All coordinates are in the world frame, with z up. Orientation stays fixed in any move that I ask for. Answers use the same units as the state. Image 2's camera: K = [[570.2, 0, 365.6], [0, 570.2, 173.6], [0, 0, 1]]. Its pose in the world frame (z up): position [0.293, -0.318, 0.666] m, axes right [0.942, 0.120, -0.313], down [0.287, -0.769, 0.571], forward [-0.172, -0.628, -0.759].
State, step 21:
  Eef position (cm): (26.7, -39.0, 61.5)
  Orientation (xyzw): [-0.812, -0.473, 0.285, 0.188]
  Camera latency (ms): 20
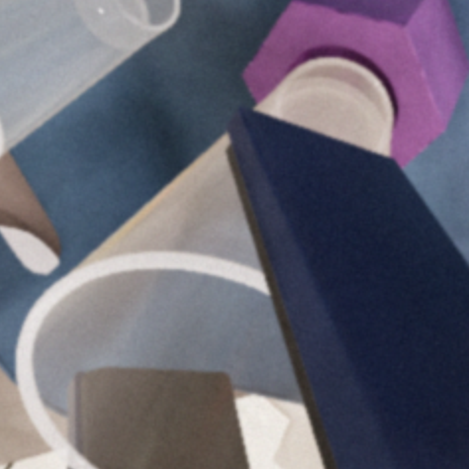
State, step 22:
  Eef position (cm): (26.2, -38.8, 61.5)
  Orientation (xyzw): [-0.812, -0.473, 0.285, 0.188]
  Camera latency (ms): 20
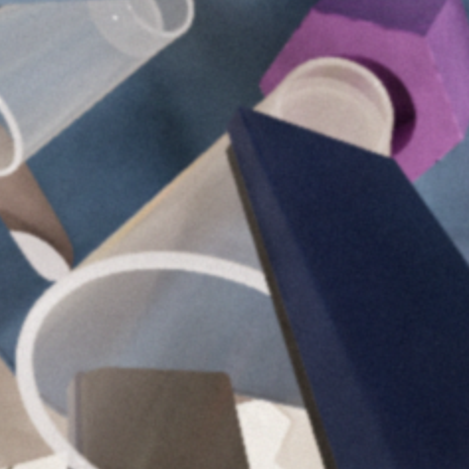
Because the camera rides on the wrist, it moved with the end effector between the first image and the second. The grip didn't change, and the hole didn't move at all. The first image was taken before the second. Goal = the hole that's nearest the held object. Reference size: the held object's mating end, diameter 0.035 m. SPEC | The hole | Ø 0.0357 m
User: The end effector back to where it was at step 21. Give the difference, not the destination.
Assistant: (0.5, -0.2, 0.0)
